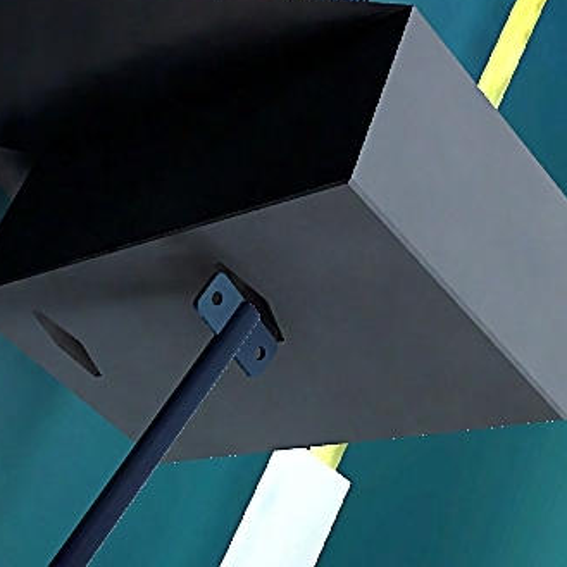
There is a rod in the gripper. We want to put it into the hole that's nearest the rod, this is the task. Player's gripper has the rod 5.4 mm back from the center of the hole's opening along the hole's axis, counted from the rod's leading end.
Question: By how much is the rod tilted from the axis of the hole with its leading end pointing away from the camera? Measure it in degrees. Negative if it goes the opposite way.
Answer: -7
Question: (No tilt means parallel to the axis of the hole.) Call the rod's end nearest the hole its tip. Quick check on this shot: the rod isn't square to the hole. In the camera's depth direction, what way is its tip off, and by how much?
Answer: Toward the camera, 7°
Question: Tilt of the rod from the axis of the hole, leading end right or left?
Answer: Right
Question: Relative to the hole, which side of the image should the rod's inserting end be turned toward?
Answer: Left
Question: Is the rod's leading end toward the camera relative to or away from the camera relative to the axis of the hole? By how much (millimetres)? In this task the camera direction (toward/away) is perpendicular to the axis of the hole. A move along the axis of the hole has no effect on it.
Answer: 7.2 mm toward
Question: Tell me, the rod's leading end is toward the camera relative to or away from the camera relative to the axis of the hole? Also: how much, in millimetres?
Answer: 7.2 mm toward
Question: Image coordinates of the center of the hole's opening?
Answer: (251, 303)
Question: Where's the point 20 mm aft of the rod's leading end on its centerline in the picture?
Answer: (179, 408)
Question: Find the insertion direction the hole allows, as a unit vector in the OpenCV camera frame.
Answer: [0.32, -0.72, 0.62]
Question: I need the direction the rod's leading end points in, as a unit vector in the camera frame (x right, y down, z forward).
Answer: [0.53, -0.69, 0.50]
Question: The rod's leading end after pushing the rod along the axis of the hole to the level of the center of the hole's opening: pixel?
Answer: (261, 281)
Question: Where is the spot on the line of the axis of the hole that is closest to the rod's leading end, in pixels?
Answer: (240, 329)
